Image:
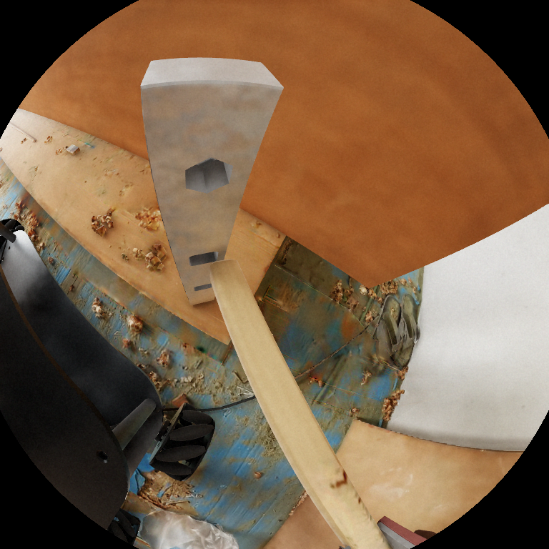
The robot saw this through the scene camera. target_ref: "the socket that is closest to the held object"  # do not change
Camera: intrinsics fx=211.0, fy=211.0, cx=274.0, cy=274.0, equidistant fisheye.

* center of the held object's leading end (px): [222, 268]
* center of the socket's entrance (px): [203, 259]
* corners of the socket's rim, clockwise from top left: [188, 256], [218, 250], [216, 261], [189, 266]
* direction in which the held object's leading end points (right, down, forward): [-0.42, -0.69, 0.58]
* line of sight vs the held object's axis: 46 degrees
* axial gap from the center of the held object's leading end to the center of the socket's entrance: 9.2 mm
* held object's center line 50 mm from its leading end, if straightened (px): [242, 340]
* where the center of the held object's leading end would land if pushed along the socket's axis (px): [219, 256]
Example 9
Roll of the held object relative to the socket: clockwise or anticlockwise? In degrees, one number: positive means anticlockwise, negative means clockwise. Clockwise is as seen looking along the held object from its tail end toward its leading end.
-3
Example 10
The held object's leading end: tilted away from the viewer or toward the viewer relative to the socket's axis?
away
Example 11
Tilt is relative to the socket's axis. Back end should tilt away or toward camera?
away
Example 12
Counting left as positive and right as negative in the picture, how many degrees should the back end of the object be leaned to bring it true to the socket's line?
4°
